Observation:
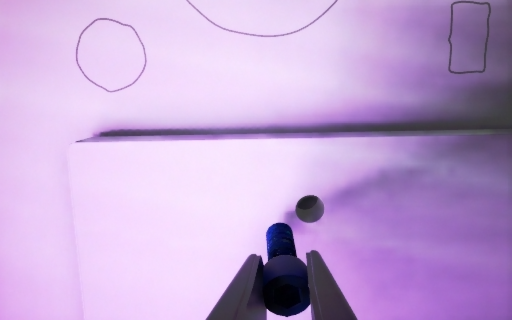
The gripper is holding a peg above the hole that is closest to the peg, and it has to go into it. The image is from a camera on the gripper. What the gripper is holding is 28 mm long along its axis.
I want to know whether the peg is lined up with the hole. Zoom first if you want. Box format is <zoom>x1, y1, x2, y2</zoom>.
<zoom>170, 150, 330, 310</zoom>
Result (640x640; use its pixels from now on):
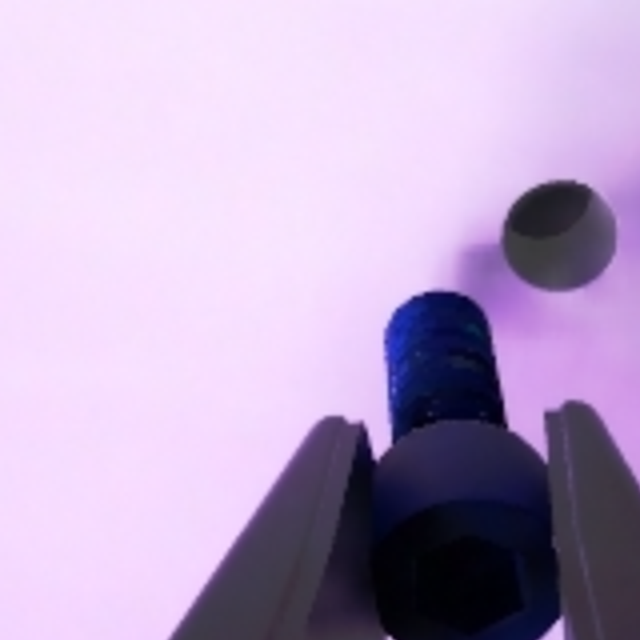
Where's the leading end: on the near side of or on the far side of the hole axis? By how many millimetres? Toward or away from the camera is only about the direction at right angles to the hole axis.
far side, 2 mm
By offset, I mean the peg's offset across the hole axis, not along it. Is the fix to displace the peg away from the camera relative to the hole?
No
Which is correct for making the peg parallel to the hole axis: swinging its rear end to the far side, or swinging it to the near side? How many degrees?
near side, 11°
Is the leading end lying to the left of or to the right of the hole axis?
left
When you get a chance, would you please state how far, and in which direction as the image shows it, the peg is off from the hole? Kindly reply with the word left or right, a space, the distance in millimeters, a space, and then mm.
left 11 mm
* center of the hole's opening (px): [560, 236]
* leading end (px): [436, 332]
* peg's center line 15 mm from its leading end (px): [452, 453]
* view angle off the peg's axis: 32°
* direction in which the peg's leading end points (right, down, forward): [-0.01, -0.36, 0.93]
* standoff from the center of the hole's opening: 7 mm
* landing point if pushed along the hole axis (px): [432, 300]
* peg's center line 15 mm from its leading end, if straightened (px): [448, 414]
